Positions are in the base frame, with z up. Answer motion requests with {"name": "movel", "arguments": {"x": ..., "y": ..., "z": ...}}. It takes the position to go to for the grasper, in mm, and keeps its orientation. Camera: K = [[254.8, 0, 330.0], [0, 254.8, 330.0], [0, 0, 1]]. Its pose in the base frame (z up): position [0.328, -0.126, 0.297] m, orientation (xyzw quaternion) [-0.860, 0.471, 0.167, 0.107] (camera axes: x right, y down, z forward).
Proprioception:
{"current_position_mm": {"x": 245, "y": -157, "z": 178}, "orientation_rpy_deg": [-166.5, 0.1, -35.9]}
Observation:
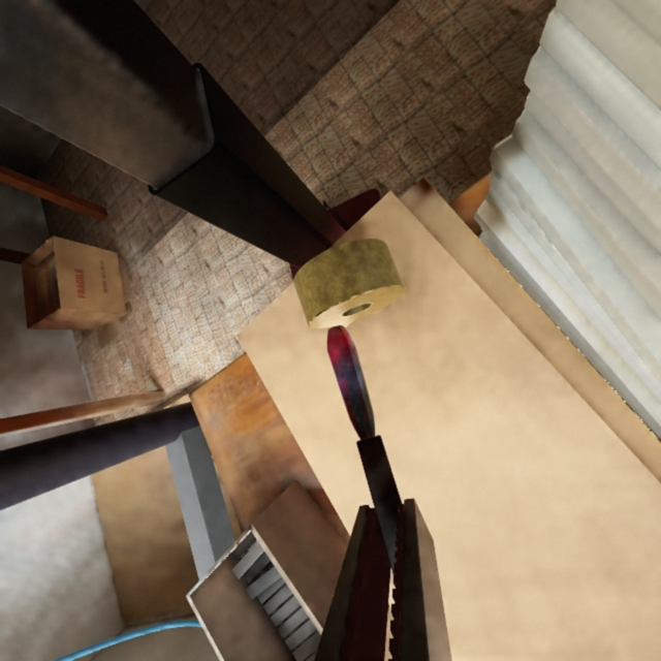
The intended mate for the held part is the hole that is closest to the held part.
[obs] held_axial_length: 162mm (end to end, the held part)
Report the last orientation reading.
[-166.5, 0.1, -35.9]

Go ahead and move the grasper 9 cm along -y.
{"name": "movel", "arguments": {"x": 245, "y": -247, "z": 178}}
